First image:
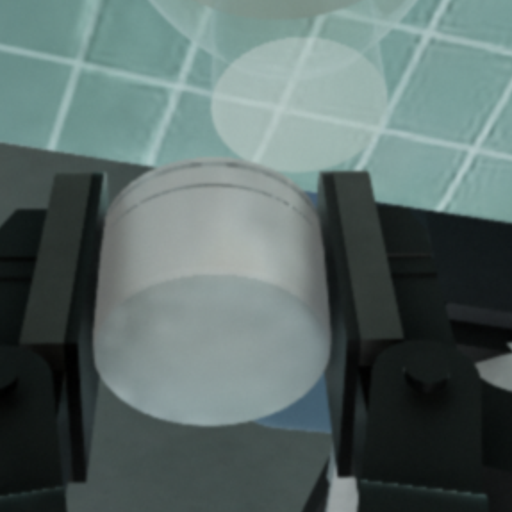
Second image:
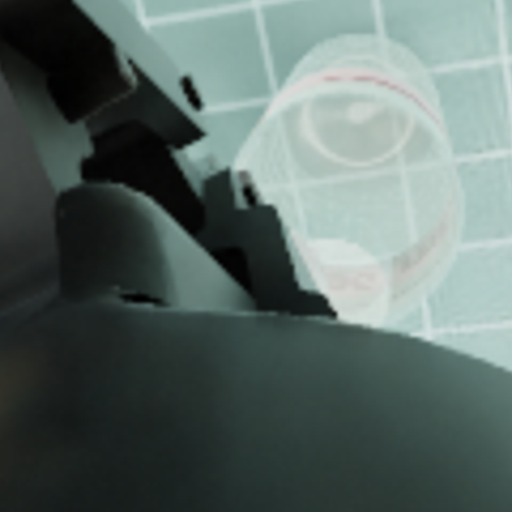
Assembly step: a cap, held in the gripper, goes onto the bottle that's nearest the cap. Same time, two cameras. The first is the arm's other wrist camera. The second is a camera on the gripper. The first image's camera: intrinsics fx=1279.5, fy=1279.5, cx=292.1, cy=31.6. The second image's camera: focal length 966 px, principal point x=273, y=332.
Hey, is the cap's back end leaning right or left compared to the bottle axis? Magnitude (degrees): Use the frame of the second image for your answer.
0°
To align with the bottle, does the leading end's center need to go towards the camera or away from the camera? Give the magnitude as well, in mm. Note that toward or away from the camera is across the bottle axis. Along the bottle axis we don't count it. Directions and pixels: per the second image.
Away, 3 mm
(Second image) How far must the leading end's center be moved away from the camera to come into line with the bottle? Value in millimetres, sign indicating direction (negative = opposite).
3
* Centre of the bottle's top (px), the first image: x=299, y=107
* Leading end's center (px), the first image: x=212, y=236
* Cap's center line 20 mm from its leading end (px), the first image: x=212, y=350
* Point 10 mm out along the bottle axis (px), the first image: x=303, y=153
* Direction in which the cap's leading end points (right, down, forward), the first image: [-0.05, -0.60, 0.80]
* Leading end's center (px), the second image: x=250, y=291
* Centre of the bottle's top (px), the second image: x=328, y=297
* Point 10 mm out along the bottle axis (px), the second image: x=325, y=314
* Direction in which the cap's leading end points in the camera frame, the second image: [0.12, -0.39, 0.91]
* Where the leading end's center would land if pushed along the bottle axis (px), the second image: x=260, y=263
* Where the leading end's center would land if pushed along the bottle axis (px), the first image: x=212, y=156
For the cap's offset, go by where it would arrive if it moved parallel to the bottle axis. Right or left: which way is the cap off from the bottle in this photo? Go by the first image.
It's off to the left.
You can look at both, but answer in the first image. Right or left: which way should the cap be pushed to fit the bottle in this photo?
It should be pushed to the right.
